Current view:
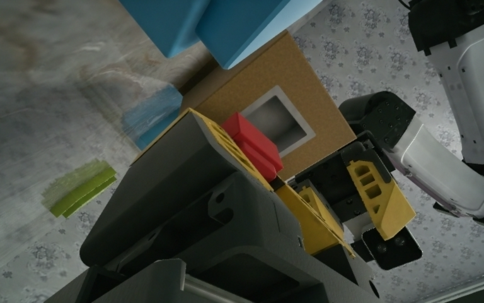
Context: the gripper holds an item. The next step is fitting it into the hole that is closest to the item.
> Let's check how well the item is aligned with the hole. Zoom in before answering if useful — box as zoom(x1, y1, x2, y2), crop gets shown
zoom(80, 0, 360, 280)
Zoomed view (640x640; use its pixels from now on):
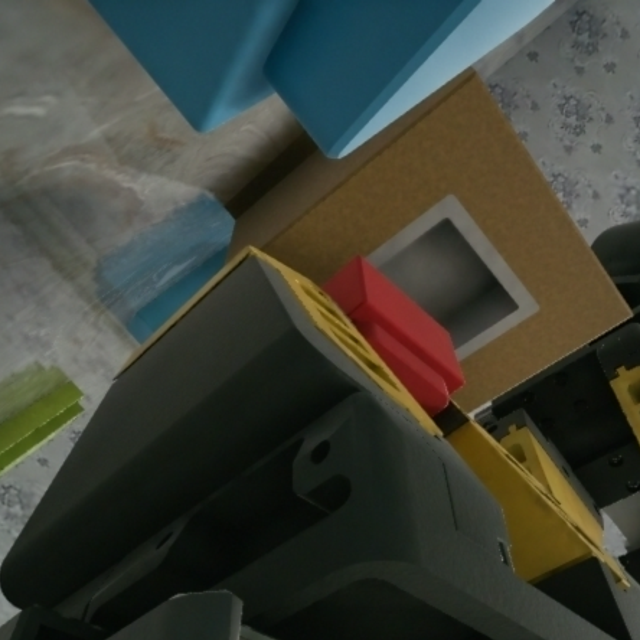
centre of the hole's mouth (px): [430, 303]
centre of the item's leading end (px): [357, 336]
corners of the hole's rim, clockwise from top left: [336, 298], [447, 215], [520, 307], [415, 375]
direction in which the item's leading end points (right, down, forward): [-0.09, -0.59, 0.80]
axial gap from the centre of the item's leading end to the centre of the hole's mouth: 17.2 mm
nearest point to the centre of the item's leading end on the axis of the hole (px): [440, 341]
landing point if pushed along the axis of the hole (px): [354, 298]
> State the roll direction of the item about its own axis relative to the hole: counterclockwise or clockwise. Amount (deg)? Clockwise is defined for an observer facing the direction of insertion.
5 deg counterclockwise
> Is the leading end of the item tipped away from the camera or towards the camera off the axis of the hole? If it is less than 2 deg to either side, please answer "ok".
ok
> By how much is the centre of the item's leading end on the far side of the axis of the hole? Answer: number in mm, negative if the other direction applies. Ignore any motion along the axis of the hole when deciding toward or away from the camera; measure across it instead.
-6.1
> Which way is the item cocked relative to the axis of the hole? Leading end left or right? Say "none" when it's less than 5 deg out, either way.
none
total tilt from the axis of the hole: 1 deg
